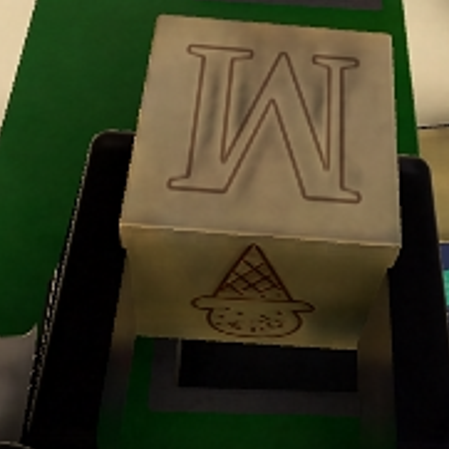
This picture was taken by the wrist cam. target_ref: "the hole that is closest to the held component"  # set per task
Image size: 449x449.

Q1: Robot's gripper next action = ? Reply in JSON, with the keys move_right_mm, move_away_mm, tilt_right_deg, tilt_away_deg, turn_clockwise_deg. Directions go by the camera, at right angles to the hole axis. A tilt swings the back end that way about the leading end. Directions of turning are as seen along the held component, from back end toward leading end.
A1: {"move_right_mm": 5.6, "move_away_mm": 0.2, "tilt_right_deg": 0, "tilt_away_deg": 2, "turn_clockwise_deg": -2}
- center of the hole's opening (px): [286, 286]
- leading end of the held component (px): [253, 238]
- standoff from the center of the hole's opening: 13.4 mm
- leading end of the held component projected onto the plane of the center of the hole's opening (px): [248, 282]
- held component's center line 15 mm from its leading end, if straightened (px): [260, 180]
